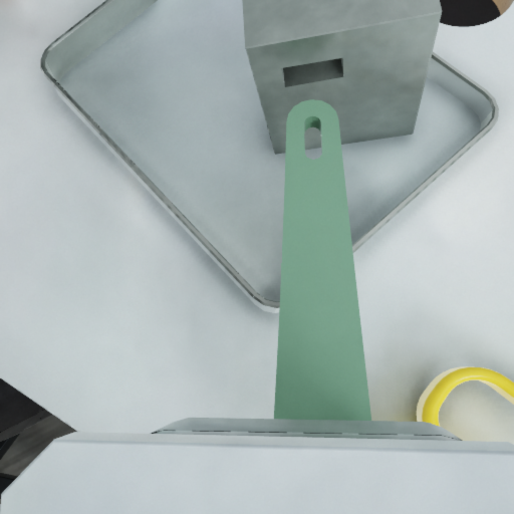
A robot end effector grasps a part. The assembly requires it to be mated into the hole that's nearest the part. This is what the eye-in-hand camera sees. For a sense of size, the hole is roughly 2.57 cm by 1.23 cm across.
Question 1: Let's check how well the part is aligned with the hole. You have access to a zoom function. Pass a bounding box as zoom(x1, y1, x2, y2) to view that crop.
zoom(230, 30, 490, 290)
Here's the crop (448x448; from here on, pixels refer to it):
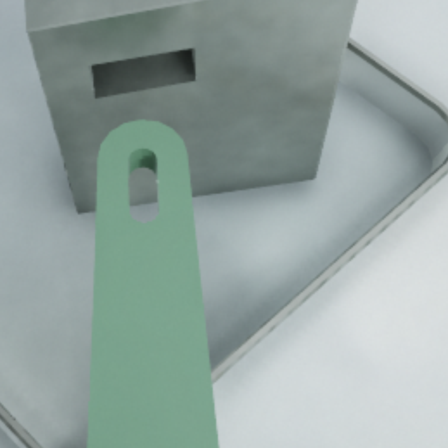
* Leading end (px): x=141, y=130
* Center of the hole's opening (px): x=143, y=73
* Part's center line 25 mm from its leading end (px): x=144, y=220
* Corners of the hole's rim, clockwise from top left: x=88, y=65, x=195, y=47, x=195, y=81, x=94, y=98
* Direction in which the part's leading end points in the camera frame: [0.01, -0.94, 0.33]
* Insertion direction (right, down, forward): [-0.06, -0.94, 0.33]
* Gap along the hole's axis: 15.1 mm
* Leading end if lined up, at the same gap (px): x=149, y=124
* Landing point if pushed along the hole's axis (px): x=135, y=79
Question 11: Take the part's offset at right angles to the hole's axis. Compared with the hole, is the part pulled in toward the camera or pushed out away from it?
Pushed out
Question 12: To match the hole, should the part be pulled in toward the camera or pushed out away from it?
Pulled in
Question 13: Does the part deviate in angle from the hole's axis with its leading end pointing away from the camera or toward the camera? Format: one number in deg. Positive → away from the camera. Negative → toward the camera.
1
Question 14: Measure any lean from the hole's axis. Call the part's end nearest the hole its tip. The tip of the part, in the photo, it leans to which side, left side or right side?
right
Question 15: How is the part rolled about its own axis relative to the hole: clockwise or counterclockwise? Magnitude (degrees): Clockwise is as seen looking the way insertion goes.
4° clockwise
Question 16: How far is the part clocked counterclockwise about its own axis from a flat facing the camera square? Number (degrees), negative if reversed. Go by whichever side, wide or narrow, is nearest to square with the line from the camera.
-2
